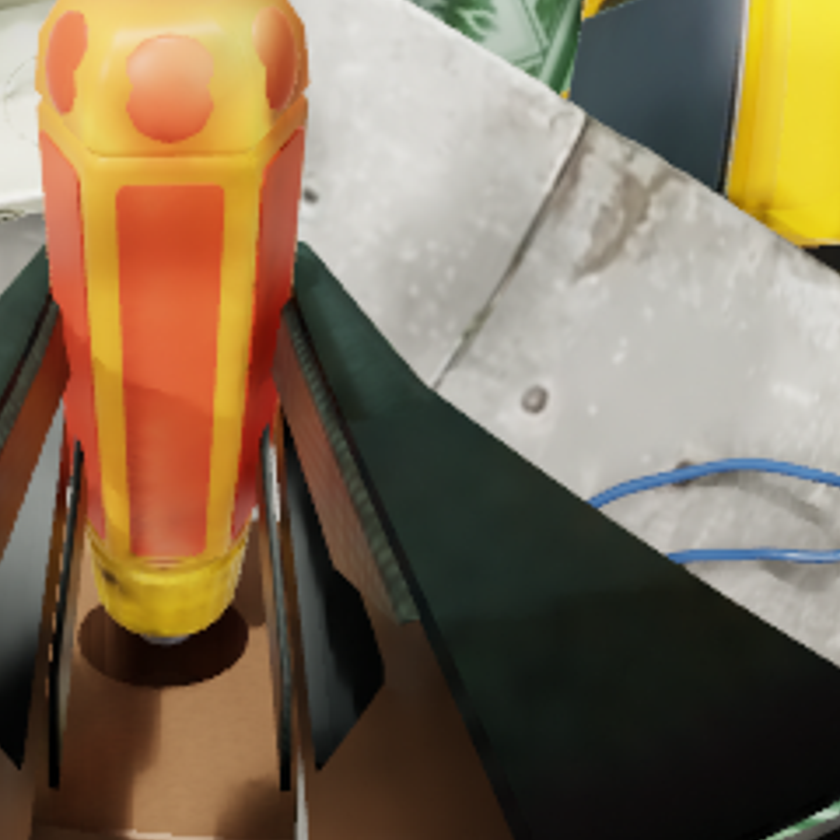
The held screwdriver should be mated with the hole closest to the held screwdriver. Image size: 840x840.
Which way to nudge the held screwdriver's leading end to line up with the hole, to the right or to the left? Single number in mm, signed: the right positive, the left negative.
-0.4
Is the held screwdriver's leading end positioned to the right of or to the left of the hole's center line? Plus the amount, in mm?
0.4 mm right
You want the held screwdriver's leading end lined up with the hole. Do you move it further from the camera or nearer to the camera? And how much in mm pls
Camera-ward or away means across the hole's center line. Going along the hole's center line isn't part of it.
0.6 mm nearer
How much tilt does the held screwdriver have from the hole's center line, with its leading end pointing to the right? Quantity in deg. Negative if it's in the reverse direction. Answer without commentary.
0
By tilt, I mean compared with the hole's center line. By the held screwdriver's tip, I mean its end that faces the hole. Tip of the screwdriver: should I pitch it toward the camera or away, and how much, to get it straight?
Toward, 24°
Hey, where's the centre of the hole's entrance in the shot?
[163, 634]
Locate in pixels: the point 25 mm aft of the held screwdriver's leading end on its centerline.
[166, 544]
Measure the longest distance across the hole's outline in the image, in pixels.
170
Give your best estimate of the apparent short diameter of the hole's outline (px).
100
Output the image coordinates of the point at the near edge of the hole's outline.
[163, 688]
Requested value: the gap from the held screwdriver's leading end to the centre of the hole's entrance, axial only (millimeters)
2.8
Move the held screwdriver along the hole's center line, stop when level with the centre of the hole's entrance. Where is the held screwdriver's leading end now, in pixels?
[166, 632]
